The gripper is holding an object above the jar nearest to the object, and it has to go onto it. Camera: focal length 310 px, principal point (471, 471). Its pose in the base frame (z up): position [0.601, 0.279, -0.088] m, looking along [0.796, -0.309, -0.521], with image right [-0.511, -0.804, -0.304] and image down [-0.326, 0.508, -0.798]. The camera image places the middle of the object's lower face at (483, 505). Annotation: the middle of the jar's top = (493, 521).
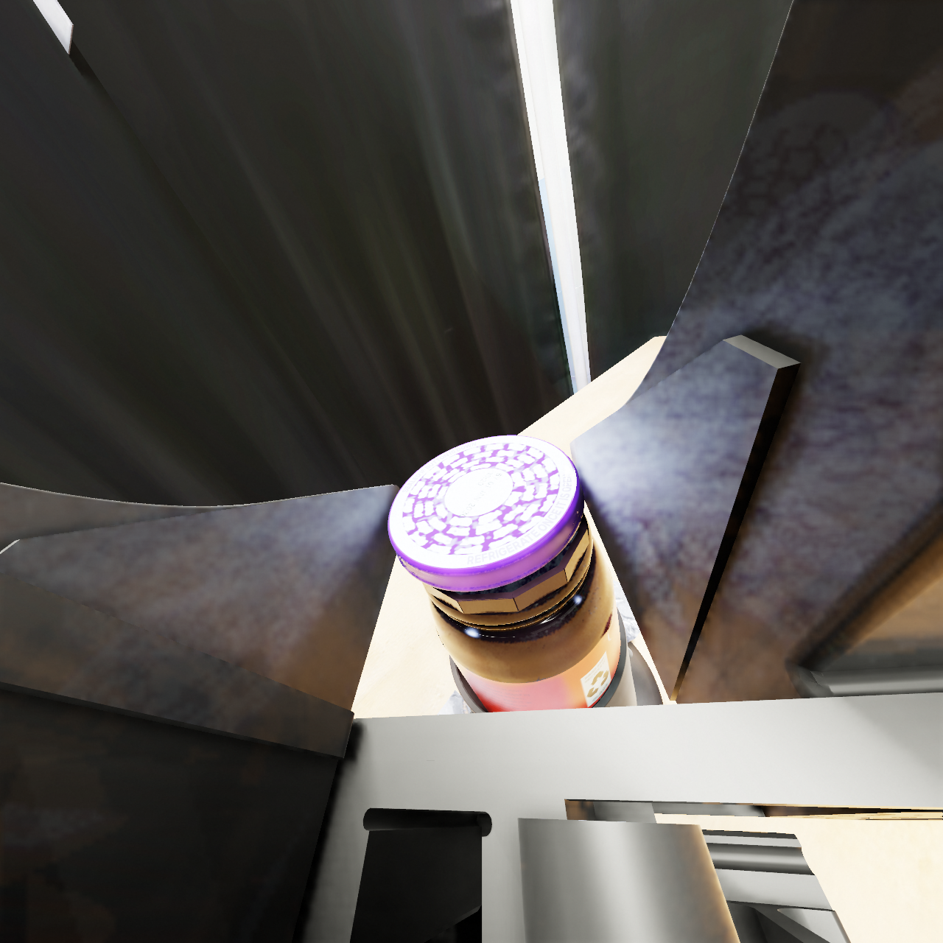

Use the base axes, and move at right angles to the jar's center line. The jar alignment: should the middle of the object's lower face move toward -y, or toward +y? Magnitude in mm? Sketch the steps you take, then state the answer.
Move to the right ≈ 1.3 mm, along [-0.37, -0.93, 0.00]
Move further from the camera ≈ -5.2 mm, along [0.93, -0.37, 0.00]
y: 1.3 × -0.93 + -5.2 × -0.37 = 0.7 mm
So: +y, 0.7 mm

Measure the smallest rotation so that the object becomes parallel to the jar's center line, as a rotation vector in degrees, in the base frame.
[1, 2, 0]

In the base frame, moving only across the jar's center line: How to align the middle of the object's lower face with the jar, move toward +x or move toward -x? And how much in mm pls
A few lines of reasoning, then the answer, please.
Move to the right ≈ 1.3 mm, along [-0.37, -0.93, 0.00]
Move further from the camera ≈ -5.2 mm, along [0.93, -0.37, 0.00]
x: 1.3 × -0.37 + -5.2 × 0.93 = -5.3 mm
So: -x, 5.3 mm

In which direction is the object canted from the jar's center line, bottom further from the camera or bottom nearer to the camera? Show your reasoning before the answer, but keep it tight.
If it were straight, the object would be seen about 52° from end-on
It's seen about 49° from end-on
Its upper end leans 52 - 49 = 3° nearer to the camera, so its bottom points further from the camera
So: further

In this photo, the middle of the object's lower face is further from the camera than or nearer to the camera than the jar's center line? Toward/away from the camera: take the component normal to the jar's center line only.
further

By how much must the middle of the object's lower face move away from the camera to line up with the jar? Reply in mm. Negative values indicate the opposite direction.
-5.2

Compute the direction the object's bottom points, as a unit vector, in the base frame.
[0.04, -0.02, -1.00]
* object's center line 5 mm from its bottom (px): (479, 495)
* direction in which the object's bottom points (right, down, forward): [0.30, 0.77, 0.56]
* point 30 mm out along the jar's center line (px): (466, 448)
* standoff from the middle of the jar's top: 4.0 mm
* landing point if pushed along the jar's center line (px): (486, 513)
